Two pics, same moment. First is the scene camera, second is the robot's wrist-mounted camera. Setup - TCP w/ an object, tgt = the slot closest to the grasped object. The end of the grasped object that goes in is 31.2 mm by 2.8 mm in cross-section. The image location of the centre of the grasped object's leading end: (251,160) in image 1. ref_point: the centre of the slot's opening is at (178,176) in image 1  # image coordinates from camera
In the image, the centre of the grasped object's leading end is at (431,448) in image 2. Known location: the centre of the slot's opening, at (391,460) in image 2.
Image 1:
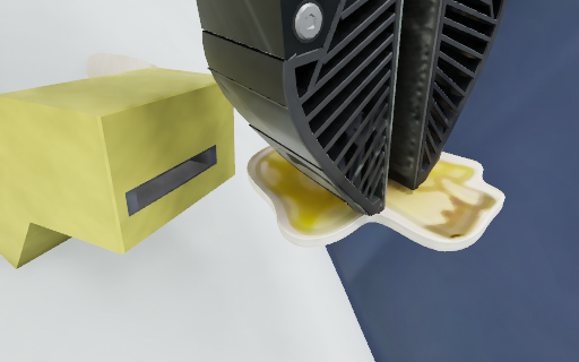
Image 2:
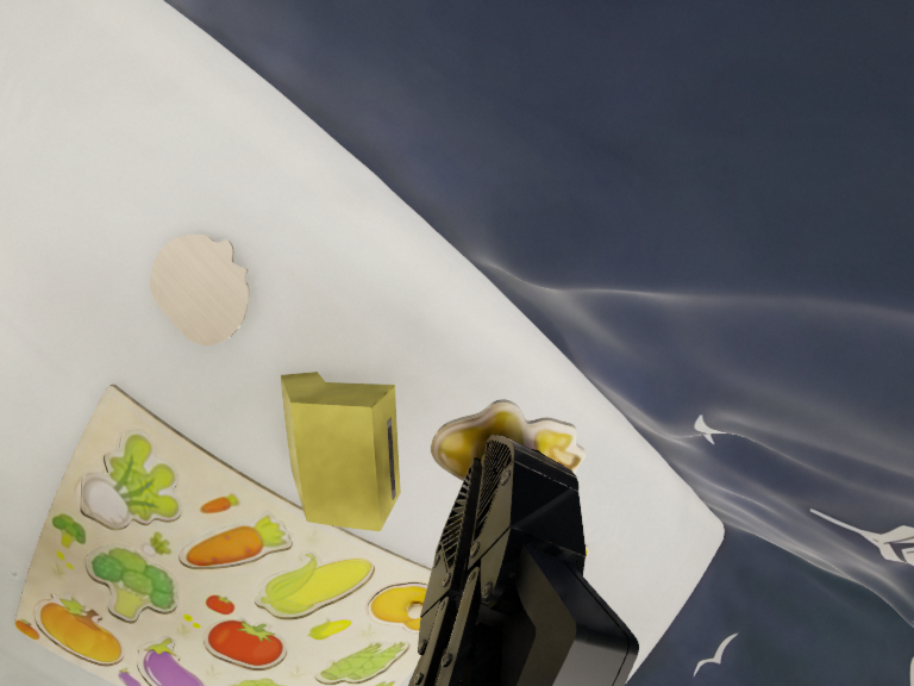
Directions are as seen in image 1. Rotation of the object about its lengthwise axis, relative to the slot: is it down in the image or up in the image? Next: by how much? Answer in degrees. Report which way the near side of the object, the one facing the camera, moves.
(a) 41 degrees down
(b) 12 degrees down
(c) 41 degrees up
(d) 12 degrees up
b
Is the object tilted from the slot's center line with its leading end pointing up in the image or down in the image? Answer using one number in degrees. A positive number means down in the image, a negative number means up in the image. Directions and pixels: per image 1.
+2
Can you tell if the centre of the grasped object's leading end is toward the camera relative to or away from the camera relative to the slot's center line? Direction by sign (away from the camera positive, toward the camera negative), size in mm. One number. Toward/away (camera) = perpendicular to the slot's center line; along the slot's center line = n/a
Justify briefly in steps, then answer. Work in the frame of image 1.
Image 1: leading end at (251,160), slot at (178,176)
Image 2: leading end at (431,448), slot at (391,460)
Let g be the gap along the axis, d the offset away from image 1's camera, and s the offset downward in image 1
s ≈ -9.4 mm
In image 1 it looks 19.5 mm out along the axis: 0.81 g + 0.59 d + 0.03 s = 19.5
In image 2 it looks -6.4 mm across the axis (down is positive): -1.0 d + 0.06 s = -6.4
Solving: g = 20.2 mm, d = 5.8 mm
=> +5.8
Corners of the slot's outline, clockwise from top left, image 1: (135,189), (210,149), (211,165), (138,209)
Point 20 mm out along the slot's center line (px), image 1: (235,189)
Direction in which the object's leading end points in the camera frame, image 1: [-0.92, -0.16, 0.35]
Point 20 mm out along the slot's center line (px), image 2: (433,462)
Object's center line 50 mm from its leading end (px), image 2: (544,452)
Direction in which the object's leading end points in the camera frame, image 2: [-0.99, 0.00, 0.16]
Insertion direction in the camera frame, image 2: [-0.99, -0.01, 0.12]
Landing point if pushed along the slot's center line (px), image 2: (387,446)
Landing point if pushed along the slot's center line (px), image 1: (196,149)
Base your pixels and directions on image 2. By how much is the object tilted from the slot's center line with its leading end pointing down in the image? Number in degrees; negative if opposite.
0
